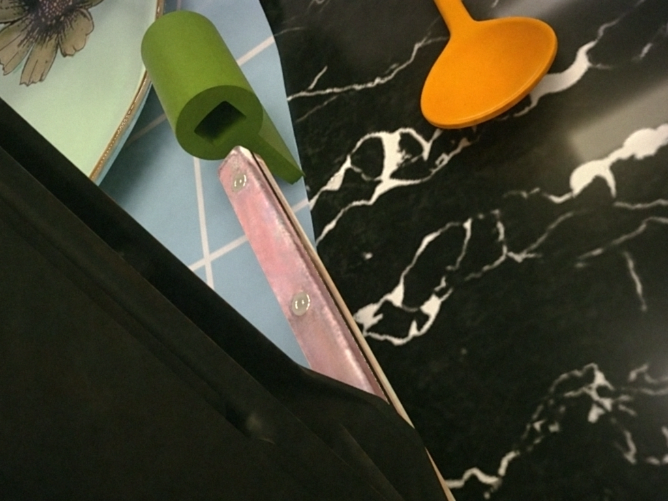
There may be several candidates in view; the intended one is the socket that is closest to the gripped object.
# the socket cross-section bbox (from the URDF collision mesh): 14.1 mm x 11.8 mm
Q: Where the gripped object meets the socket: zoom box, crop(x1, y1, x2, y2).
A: crop(140, 50, 360, 270)
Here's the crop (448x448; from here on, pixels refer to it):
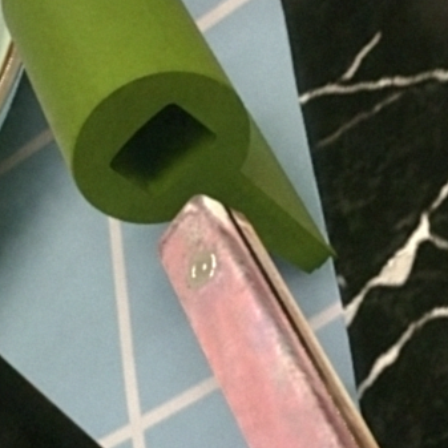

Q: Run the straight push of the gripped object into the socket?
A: Not yet. Turn the gripped object 9° clockwise, as seen from its back end. Then guide it straight in.

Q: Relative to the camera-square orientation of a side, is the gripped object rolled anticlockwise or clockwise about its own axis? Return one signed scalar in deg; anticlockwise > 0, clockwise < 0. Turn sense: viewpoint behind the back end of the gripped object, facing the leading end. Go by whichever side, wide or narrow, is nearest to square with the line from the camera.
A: 31
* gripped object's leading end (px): (196, 225)
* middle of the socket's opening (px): (163, 150)
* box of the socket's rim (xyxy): [103, 98, 221, 200]
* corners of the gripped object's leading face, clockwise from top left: (195, 186), (241, 208), (198, 262), (151, 242)
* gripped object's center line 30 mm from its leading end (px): (270, 364)
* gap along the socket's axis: 18.2 mm
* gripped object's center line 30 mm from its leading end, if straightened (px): (269, 366)
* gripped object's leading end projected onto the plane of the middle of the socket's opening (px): (159, 151)
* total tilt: 1°
